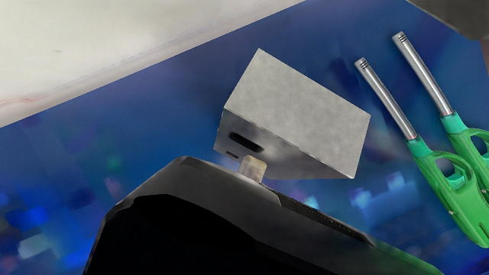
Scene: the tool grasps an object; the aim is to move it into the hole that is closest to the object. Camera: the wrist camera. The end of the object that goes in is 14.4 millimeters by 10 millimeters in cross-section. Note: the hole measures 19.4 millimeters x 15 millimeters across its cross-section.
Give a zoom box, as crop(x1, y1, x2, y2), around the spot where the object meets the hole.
crop(210, 100, 310, 200)
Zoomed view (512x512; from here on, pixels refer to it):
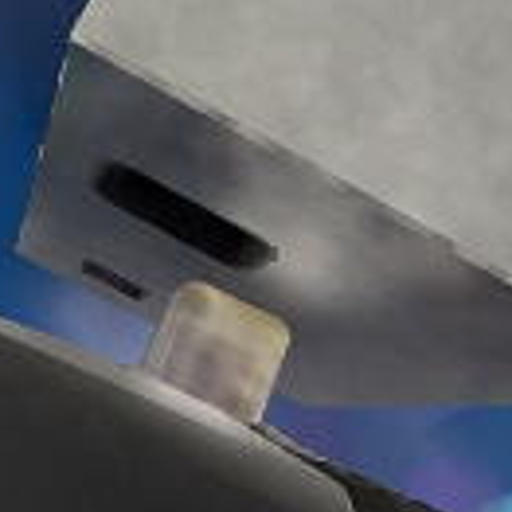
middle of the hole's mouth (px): (179, 219)
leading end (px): (233, 304)
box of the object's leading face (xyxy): [171, 271, 300, 334]
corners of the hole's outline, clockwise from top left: (111, 158), (278, 249), (237, 271), (92, 192)
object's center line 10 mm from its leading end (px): (204, 382)
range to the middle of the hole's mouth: 9.8 cm
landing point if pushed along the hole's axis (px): (244, 281)
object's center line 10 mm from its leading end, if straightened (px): (198, 380)

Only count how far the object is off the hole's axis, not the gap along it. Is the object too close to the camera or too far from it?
Too far

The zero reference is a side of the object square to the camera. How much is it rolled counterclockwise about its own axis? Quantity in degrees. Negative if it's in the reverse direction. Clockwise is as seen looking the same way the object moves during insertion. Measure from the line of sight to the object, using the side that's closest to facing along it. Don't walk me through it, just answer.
-13.0

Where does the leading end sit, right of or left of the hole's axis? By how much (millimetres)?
right, 10 mm

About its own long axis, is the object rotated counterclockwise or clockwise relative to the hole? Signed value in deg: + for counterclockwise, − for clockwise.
-0.4

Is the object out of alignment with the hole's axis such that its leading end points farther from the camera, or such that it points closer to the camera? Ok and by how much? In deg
farther, 4.0°

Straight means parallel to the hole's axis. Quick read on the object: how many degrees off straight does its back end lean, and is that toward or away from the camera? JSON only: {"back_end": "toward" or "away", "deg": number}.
{"back_end": "toward", "deg": 4.0}
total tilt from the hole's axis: 5.6°
